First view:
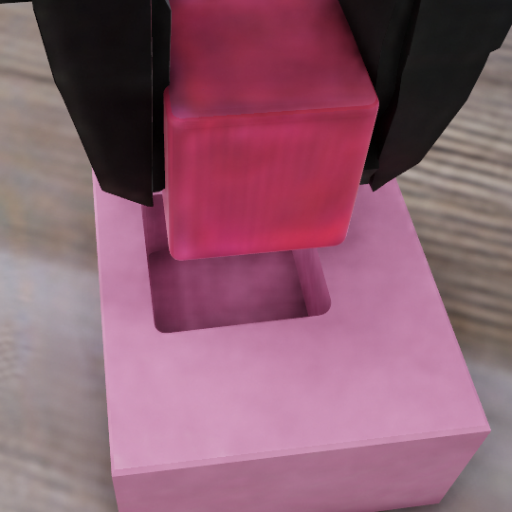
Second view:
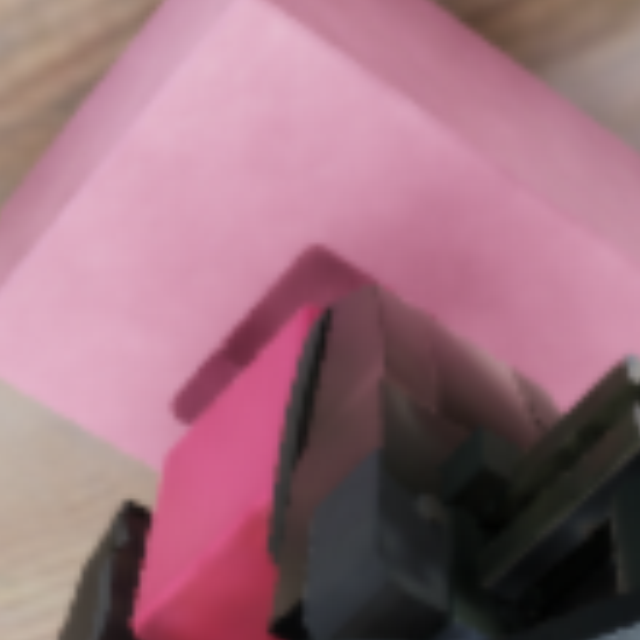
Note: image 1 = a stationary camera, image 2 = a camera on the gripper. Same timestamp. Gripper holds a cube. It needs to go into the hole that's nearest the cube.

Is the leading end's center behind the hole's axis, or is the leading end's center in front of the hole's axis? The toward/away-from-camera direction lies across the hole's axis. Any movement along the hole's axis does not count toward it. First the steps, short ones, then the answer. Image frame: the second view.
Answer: The second view: leading end at (336, 447), hole at (342, 395)
The first view: leading end at (246, 191), hole at (232, 251)
Let g be the gap along the axis, d the offset away from the second view's camera, and s the offset to the right in the second view
s ≈ -0.6 mm
In the second view it looks 6.0 mm out along the axis: 0.63 g + 0.78 d = 6.0
In the first view it looks 10.8 mm out along the axis: 0.63 g - 0.59 d - 0.5 s = 10.8
Solving: g = 13.6 mm, d = -3.3 mm
Final answer: In front

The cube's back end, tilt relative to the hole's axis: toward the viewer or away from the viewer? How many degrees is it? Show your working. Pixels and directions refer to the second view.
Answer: If it were straight, the cube would be seen about 41° from end-on
It's seen about 40° from end-on
Its back end leans 41 - 40 = 1° toward the viewer, so its leading end points away from the viewer
Final answer: 1° toward

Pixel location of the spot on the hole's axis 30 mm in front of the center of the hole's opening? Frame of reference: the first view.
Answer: (241, 130)

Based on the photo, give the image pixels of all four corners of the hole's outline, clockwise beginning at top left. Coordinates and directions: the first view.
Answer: (139, 194), (298, 181), (335, 316), (155, 333)

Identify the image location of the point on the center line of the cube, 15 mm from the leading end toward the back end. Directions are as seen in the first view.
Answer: (252, 124)

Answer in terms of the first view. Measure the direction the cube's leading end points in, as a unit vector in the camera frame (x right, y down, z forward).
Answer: [-0.04, 0.60, 0.80]

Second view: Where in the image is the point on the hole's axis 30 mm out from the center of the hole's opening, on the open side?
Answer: (340, 569)

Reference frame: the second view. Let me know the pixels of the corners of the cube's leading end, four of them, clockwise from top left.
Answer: (310, 294), (523, 435), (359, 579), (153, 456)

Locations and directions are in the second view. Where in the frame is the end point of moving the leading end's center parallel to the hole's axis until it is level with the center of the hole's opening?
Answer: (337, 374)

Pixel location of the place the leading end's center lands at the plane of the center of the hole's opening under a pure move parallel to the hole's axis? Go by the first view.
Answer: (242, 240)

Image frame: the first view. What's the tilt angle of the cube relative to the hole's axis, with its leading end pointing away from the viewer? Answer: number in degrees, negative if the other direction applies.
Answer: -1

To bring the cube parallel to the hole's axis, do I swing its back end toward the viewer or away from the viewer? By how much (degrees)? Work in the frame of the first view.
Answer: 1° toward
